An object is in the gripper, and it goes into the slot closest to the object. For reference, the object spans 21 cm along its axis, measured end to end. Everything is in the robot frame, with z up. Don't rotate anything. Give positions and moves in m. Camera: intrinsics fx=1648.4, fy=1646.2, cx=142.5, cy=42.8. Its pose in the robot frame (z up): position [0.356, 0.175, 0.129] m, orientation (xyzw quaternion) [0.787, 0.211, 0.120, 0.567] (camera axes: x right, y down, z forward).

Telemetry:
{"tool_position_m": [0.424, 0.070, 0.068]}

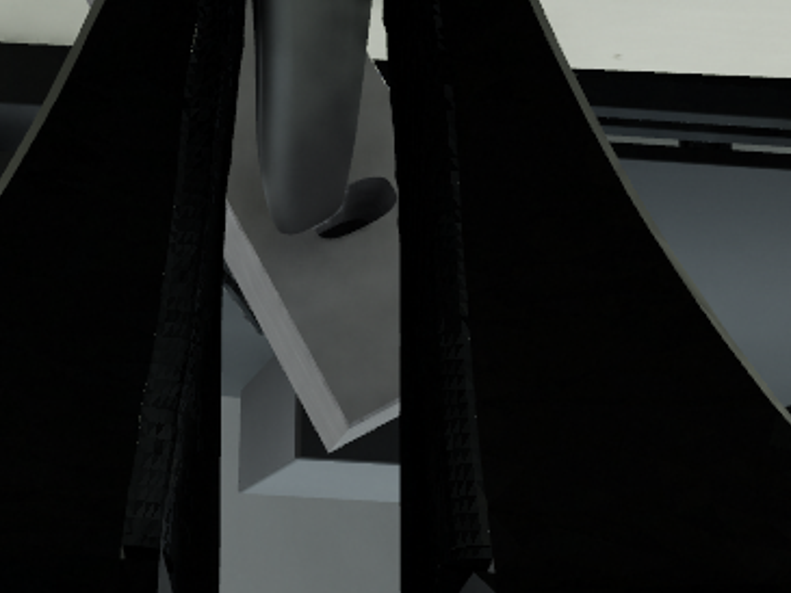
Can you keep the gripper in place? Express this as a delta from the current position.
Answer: [0.000, 0.000, 0.000]
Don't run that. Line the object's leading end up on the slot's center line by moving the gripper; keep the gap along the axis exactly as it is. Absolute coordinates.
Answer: [0.430, 0.073, 0.066]
